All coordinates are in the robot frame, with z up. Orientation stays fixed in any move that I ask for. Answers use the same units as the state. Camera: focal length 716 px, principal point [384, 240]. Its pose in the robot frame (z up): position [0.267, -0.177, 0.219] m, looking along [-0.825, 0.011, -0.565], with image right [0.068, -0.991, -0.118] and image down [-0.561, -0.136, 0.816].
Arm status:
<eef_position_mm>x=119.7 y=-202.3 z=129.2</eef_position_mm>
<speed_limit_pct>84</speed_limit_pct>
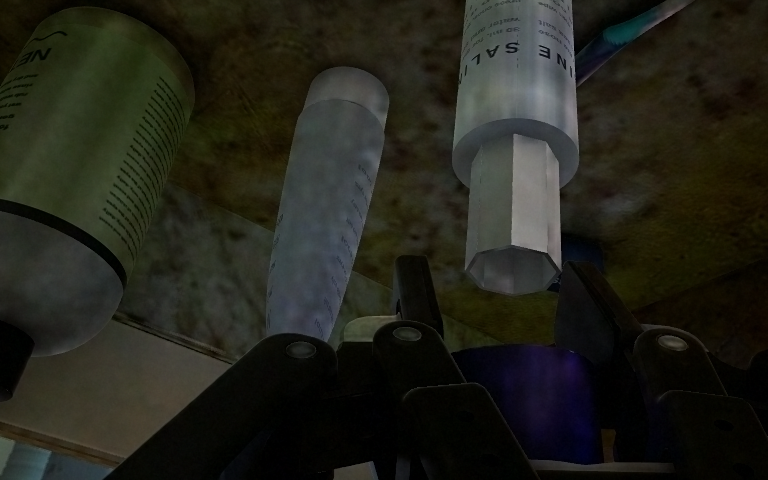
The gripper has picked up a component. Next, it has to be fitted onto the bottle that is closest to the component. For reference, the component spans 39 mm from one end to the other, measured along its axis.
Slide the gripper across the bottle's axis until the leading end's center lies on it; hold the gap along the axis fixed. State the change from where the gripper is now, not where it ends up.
x=-11.8 y=-3.1 z=0.0

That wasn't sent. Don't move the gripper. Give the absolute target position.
x=119.7 y=-202.3 z=129.2
